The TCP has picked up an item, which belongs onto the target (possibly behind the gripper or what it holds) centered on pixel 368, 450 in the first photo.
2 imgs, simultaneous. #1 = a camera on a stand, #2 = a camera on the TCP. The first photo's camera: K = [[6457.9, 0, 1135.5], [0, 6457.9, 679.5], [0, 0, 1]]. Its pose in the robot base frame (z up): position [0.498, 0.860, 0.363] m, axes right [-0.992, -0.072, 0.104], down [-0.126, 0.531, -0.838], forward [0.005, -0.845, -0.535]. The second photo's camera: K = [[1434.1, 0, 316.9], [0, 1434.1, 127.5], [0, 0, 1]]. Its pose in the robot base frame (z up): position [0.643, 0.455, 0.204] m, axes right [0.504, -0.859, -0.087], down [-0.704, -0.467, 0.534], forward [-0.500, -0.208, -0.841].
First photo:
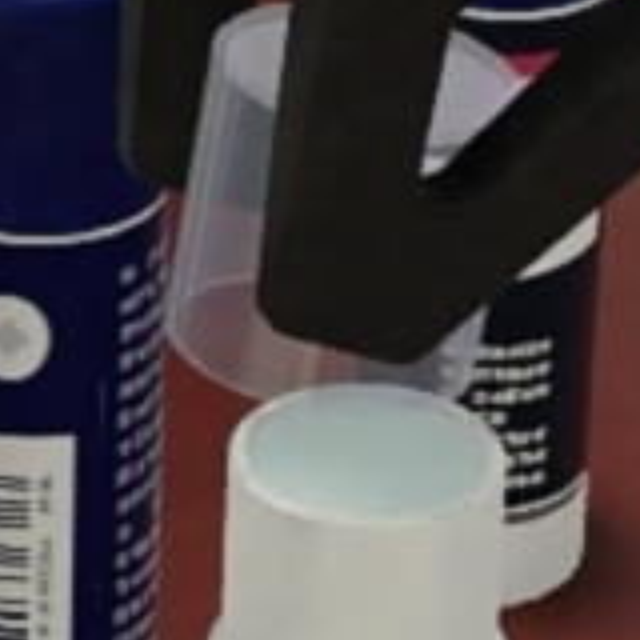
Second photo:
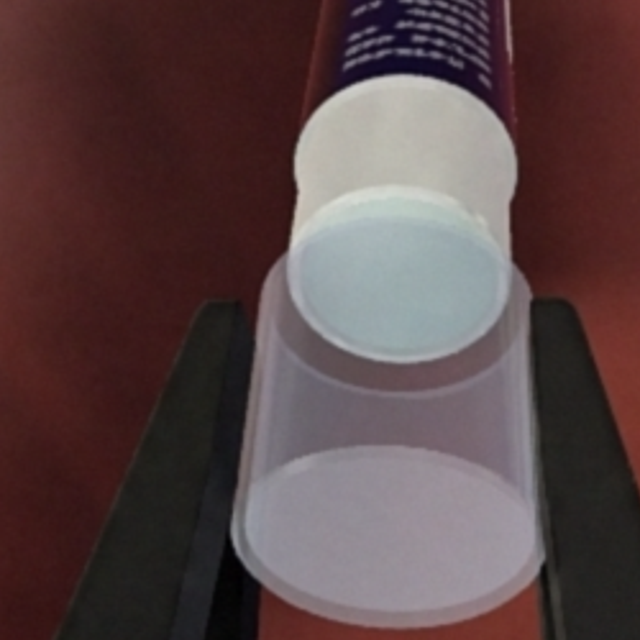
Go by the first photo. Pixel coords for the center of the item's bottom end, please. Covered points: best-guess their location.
(318, 345)
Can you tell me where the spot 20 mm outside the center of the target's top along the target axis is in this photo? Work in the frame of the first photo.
(378, 235)
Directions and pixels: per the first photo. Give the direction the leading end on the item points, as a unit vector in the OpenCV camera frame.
[-0.23, 0.86, 0.45]
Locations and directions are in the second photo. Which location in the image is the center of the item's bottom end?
(396, 312)
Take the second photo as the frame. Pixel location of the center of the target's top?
(398, 280)
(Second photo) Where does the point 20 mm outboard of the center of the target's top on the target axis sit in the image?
(388, 421)
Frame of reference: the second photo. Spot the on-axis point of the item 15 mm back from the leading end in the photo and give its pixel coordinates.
(391, 446)
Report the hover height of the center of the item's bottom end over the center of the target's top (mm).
10.5
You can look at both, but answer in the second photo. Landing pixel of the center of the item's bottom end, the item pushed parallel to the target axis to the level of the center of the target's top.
(400, 243)
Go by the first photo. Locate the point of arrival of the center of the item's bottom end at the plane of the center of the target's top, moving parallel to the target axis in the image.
(314, 458)
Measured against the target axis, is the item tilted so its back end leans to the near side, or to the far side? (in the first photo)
Far side
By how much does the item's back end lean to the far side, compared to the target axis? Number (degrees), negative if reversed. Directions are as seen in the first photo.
4
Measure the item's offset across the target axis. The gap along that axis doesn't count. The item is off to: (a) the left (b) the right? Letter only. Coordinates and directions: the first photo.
a
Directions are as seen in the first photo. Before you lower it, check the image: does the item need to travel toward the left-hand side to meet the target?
No
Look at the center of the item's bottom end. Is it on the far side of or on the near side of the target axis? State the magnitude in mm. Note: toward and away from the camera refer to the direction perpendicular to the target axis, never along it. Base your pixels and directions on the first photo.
1.6 mm to the near side
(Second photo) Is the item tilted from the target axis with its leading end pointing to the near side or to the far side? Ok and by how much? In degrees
9 degrees to the near side
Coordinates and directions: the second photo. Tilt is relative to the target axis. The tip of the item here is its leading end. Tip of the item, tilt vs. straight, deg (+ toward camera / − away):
9°
